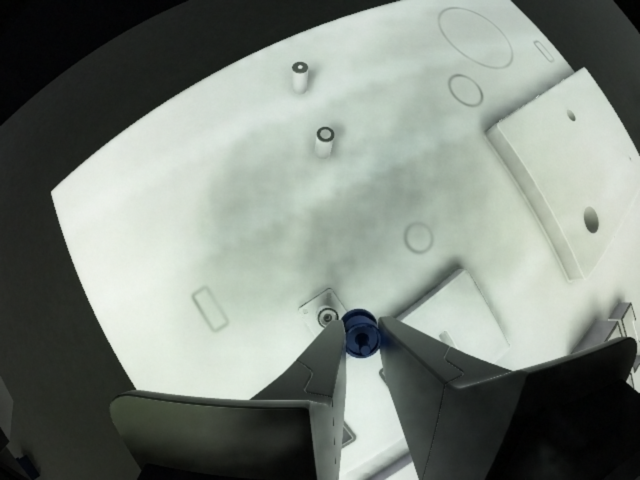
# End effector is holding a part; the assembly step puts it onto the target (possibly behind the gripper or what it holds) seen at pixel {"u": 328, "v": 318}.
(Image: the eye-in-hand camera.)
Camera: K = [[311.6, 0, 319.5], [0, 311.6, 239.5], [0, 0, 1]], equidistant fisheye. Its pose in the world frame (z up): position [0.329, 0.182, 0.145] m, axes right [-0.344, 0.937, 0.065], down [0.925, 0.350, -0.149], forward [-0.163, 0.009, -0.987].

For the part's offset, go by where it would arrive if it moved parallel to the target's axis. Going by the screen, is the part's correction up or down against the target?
The correction is up on the screen.
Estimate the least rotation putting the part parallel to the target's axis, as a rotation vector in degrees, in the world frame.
[1, -14, 0]
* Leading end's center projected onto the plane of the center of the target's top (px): (355, 324)
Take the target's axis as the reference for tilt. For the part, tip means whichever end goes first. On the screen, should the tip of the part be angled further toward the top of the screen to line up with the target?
No
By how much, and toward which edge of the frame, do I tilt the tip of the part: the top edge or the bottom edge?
13° toward the bottom edge
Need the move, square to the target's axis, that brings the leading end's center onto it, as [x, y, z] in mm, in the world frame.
[1.2, -11.0, 0.0]
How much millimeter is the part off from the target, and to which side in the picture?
11 mm to the right
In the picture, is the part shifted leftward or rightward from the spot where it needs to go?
It's shifted rightward.
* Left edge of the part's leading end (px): (338, 326)
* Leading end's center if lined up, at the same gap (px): (329, 319)
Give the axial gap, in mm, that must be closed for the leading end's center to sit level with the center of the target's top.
Unclear from nearly end-on: probably 0 to 11 mm. A look from the side would settle it.
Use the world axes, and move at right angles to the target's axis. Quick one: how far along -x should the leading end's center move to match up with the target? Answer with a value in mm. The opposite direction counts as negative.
-1
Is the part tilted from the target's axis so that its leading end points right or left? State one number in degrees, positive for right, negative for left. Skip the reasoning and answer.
+4
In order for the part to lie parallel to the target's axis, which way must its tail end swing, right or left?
Right
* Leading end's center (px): (357, 326)
